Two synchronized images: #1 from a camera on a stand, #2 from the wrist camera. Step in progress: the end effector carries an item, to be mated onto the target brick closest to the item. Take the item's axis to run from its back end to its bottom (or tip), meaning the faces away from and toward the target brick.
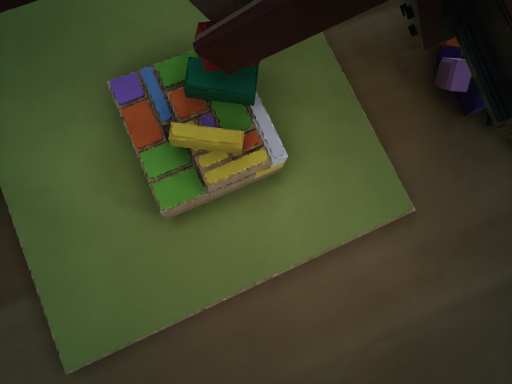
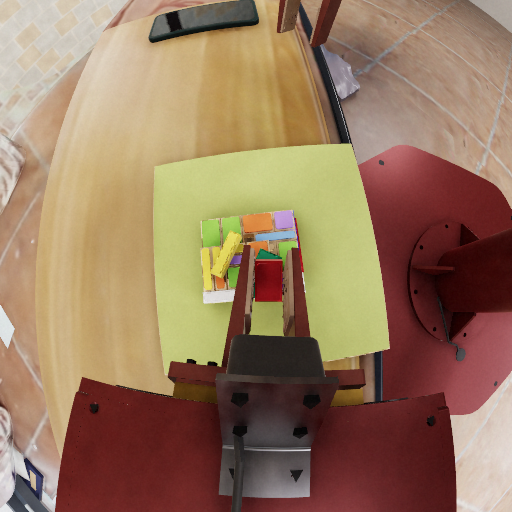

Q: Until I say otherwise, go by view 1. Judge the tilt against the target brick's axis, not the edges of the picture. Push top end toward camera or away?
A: toward
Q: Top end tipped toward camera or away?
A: away
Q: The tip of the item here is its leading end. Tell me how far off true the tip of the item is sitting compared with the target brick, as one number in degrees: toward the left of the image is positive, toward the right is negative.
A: 15°
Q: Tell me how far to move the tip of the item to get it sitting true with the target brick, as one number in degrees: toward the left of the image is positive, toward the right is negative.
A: -15°
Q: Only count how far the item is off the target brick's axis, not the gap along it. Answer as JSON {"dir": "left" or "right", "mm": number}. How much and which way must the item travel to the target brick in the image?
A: {"dir": "left", "mm": 2.5}
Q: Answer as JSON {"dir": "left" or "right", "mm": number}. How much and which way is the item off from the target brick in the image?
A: {"dir": "right", "mm": 2.5}
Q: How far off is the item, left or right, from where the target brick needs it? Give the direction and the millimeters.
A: 2.5 mm right
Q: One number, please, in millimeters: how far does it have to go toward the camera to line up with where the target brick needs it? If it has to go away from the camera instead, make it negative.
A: +5.2 mm
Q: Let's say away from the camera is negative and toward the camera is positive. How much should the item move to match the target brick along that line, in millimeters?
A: +5.2 mm
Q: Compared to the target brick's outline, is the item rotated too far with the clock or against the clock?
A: against
